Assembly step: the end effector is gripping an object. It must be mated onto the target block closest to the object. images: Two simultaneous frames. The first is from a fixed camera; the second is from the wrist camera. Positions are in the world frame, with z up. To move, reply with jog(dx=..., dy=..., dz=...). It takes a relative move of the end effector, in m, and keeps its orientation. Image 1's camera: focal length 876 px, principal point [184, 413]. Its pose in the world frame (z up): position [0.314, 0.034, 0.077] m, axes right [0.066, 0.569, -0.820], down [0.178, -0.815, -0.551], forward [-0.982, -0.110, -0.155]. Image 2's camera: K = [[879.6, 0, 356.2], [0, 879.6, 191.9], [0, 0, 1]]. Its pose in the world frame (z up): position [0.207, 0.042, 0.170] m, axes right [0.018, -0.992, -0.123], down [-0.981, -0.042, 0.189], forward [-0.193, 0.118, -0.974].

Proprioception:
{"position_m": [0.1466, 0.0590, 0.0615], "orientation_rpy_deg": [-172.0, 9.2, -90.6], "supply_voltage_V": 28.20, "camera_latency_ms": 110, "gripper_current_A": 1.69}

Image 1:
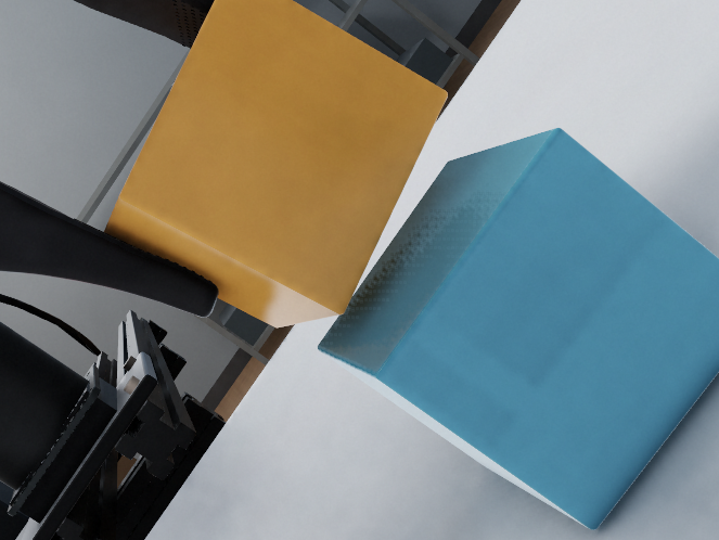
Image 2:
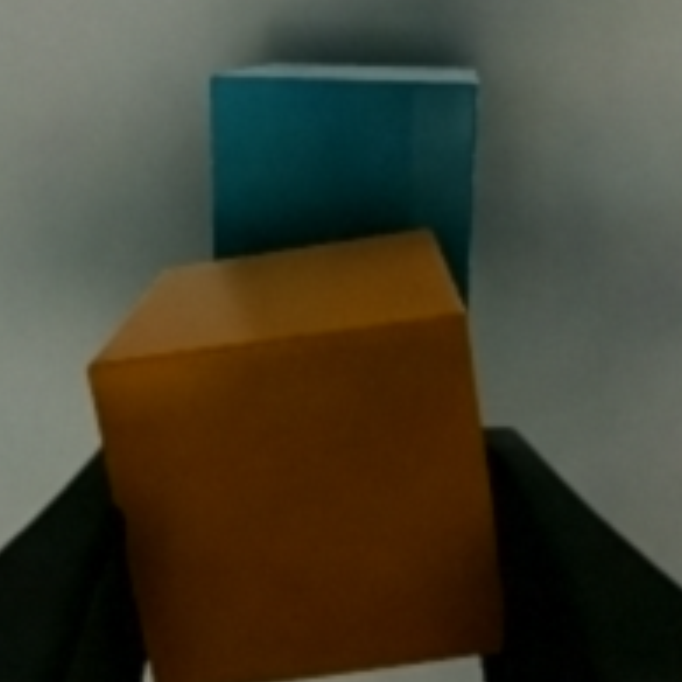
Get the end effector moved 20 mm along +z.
jog(dx=0.0000, dy=0.0000, dz=0.0200)
